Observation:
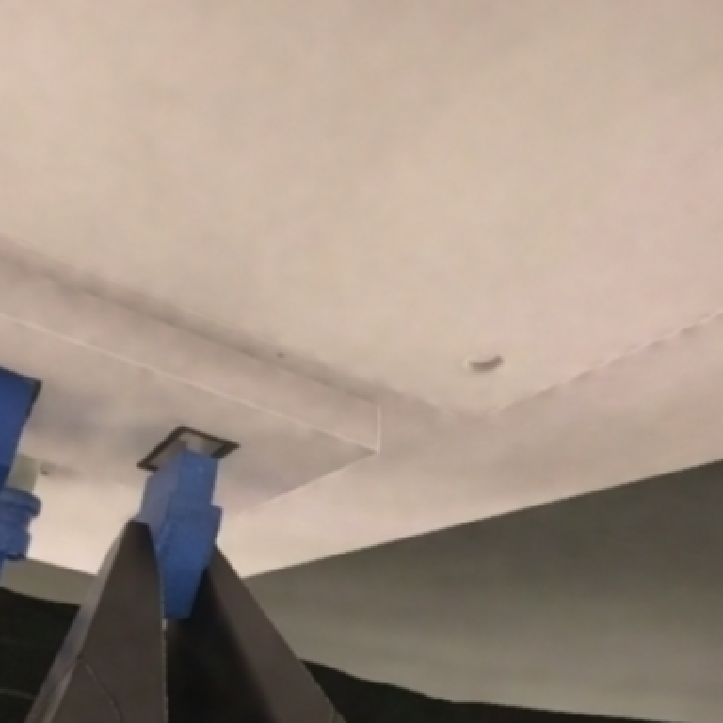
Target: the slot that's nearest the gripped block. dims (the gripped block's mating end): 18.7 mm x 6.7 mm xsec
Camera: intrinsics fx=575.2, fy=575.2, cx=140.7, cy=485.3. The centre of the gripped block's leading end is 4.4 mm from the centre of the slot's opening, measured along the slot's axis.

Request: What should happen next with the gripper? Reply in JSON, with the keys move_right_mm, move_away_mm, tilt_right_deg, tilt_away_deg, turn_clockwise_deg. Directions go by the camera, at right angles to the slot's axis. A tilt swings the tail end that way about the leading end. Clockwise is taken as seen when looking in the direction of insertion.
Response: {"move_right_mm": 0.2, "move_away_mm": 4.2, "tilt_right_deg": 0, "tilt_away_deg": 0, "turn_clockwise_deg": 0}

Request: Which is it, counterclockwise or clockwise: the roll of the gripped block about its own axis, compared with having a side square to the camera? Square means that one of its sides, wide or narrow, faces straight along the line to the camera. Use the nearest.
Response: Clockwise
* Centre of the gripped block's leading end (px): x=180, y=469
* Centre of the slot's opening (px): x=183, y=456
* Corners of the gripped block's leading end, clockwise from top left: x=145, y=478, x=184, y=447, x=219, y=459, x=176, y=487
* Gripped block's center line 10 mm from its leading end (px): x=170, y=521
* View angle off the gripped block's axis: 68 deg
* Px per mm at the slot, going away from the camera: 2.1
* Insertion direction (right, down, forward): [0.18, -0.92, 0.34]
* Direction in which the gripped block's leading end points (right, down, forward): [0.19, -0.92, 0.33]
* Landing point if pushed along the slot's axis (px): x=183, y=447
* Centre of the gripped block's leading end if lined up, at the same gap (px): x=179, y=477
